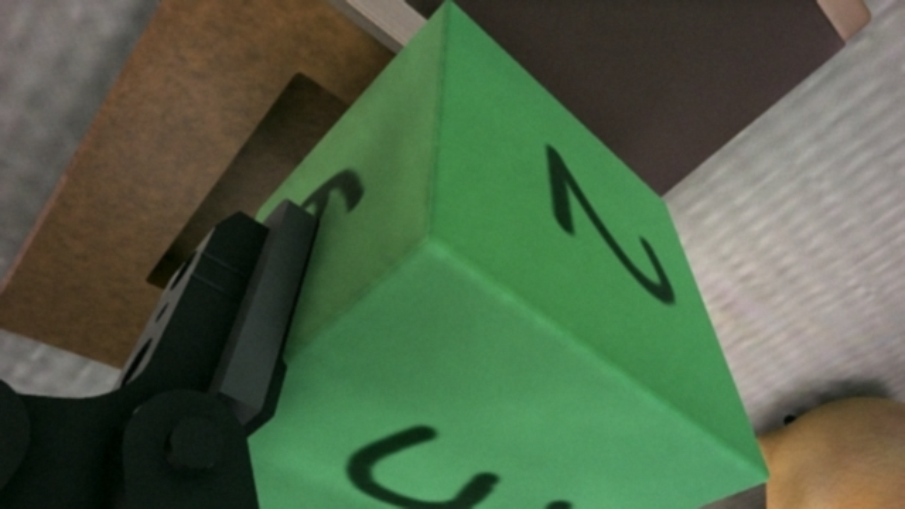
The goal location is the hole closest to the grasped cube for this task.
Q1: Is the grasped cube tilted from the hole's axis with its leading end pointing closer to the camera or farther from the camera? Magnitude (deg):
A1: 1 degree closer

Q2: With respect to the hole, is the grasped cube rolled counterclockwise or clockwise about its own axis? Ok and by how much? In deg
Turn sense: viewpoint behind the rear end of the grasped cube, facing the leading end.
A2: 1 degree clockwise

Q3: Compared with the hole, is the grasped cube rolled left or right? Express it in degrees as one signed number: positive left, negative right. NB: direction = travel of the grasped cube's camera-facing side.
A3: -1

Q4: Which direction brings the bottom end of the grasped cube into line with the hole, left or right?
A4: Left

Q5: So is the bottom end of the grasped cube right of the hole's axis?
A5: Yes

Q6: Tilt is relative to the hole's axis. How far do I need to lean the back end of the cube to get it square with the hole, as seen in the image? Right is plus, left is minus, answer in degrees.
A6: 9°

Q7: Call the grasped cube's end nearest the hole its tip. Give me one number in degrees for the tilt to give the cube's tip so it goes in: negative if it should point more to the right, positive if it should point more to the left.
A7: +9°

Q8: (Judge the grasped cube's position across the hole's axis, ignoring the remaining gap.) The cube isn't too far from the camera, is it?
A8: No, it isn't.

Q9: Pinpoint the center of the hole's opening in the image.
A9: [343, 255]

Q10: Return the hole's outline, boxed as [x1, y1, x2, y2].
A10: [143, 70, 534, 377]

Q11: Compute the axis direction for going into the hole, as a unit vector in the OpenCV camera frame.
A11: [-0.13, -0.64, 0.75]

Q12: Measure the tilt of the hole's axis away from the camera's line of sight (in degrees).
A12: 40

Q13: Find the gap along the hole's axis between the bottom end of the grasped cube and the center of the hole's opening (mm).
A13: 8.0

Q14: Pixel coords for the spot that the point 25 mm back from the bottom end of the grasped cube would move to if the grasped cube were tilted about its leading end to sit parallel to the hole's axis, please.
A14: [476, 280]

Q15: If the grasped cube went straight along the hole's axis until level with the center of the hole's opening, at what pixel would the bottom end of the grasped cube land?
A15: [454, 186]
